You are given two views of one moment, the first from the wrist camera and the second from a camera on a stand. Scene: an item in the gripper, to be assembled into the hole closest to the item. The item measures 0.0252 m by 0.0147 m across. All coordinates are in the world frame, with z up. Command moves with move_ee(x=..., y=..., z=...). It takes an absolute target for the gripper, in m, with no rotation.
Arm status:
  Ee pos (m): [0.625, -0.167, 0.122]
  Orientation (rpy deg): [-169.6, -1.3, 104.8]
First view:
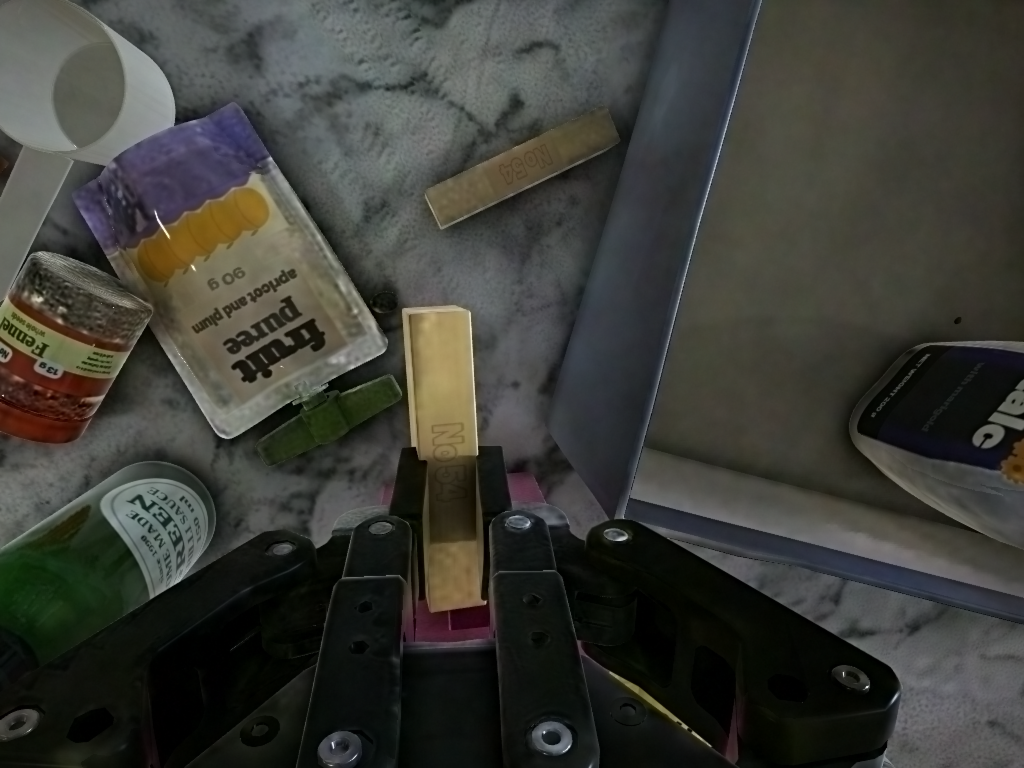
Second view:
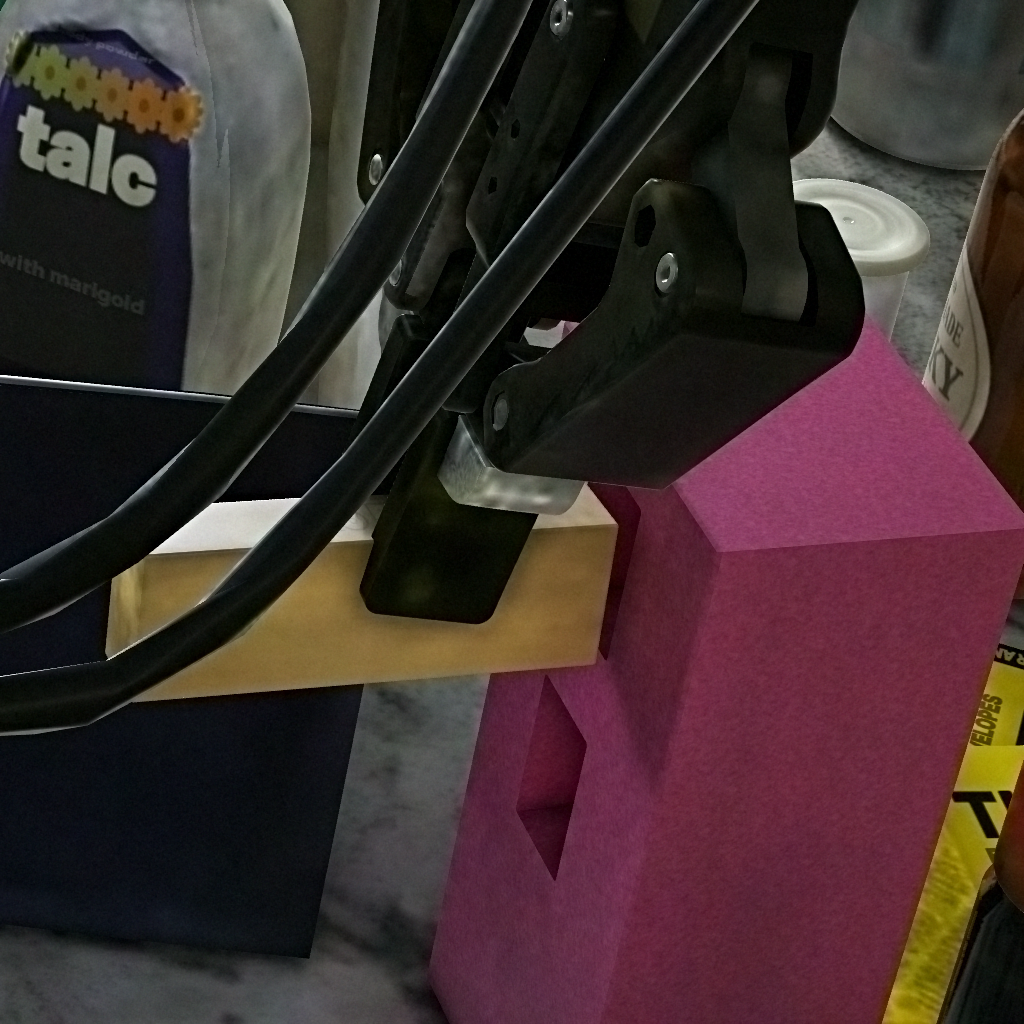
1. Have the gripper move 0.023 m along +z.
move_ee(x=0.625, y=-0.167, z=0.145)
